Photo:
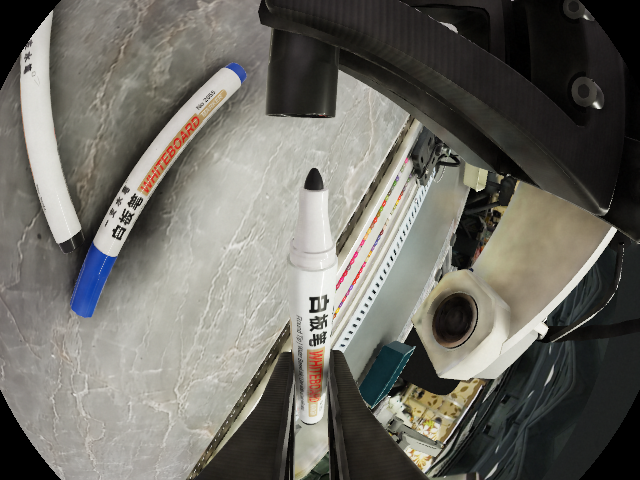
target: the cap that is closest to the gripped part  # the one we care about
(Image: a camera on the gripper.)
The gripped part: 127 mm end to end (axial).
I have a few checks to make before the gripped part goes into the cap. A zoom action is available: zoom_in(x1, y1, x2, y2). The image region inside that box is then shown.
zoom_in(190, 60, 420, 290)
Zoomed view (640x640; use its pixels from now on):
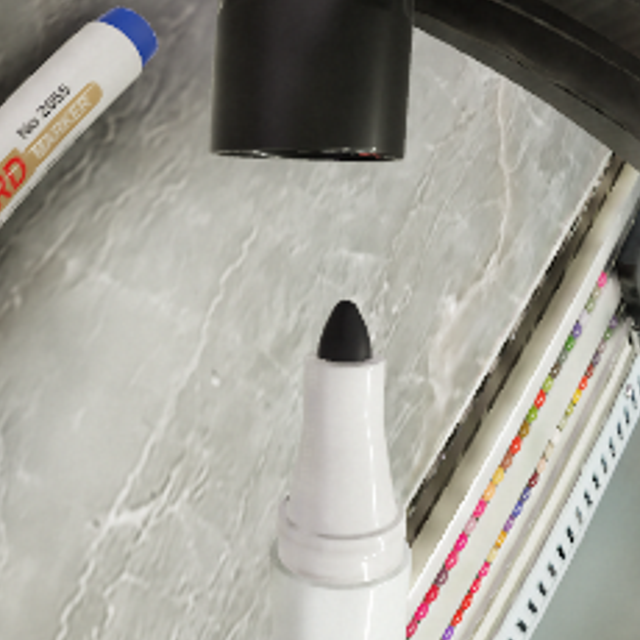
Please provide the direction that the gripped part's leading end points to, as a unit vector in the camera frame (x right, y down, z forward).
[0.03, -0.90, -0.44]
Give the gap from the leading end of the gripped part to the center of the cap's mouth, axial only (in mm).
12 mm
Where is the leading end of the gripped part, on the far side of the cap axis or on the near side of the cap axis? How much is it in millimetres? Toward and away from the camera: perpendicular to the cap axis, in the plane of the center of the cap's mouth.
Can't tell exactly from this view: probably between 5 mm to the near side and 10 mm to the far side. A closer look or another angle would help.
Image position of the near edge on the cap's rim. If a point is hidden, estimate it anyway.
[303, 150]
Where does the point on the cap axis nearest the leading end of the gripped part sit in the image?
[299, 308]
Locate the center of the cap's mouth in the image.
[306, 155]
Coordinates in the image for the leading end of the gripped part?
[346, 299]
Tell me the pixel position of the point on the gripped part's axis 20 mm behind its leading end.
[341, 515]
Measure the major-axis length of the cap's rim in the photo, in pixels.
170 px
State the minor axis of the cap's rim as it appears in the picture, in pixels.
9 px
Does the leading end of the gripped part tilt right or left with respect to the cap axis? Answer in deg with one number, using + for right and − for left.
-1.6
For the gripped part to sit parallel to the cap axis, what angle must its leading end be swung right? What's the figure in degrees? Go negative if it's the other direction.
1.6
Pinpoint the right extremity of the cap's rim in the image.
[392, 160]
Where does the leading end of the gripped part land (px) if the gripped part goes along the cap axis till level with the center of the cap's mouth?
[354, 161]
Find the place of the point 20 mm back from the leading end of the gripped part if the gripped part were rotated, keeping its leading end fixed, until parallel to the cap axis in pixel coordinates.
[335, 515]
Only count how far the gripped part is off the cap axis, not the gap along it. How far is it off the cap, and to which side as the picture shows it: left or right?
4 mm to the right
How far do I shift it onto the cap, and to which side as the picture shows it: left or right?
4 mm to the left
